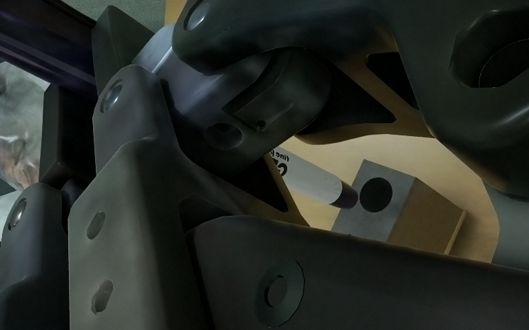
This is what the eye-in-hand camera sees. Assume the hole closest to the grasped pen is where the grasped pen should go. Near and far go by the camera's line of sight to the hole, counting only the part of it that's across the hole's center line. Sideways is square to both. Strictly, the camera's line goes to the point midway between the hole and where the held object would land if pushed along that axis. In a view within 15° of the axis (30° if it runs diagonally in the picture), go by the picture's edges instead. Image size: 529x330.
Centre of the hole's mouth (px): (375, 194)
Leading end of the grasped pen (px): (351, 199)
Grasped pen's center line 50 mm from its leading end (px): (263, 156)
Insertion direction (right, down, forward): [0.62, 0.32, 0.71]
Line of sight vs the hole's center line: 33°
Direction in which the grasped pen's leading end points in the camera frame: [0.63, 0.30, 0.71]
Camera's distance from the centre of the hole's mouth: 21.3 cm
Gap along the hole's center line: 16.2 mm
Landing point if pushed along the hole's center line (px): (372, 211)
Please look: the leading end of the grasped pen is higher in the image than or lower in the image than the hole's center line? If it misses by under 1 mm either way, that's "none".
Lower
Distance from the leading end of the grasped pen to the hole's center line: 6.6 mm
